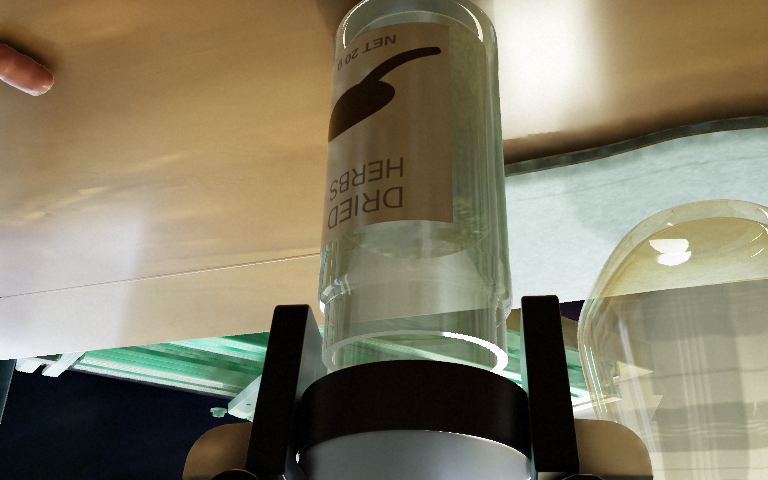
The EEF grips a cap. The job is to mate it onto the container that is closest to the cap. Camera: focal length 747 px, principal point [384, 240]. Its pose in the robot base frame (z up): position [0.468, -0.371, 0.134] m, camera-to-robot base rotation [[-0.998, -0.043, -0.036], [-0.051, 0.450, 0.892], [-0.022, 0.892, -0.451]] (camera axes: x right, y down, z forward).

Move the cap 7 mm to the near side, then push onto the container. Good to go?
Not yet. That move goes the wrong way. Tilt the cap's back end 7.7° to the far side, pivoting on its leading end. Shift the cap 7 mm to the far side. Then slide it straight on.
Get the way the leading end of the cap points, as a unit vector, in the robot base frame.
[-0.02, 0.13, -0.99]
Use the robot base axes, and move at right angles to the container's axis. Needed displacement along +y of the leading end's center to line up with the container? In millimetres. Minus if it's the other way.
+7
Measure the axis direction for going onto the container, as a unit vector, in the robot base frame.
[0.00, 0.00, -1.00]
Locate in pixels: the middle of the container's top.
[414, 362]
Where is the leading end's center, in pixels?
[415, 408]
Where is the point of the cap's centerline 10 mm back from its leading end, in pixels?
[415, 460]
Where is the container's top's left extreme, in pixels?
[321, 361]
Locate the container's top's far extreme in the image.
[414, 387]
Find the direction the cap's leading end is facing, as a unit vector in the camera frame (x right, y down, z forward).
[0.03, -0.82, 0.57]
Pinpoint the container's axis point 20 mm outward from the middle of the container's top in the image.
[413, 460]
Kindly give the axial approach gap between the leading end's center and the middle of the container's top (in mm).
12
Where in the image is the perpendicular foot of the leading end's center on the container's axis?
[414, 417]
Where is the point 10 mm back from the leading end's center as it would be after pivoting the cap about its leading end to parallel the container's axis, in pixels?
[415, 462]
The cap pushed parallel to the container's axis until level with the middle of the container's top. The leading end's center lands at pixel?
[416, 350]
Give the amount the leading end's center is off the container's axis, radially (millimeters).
7
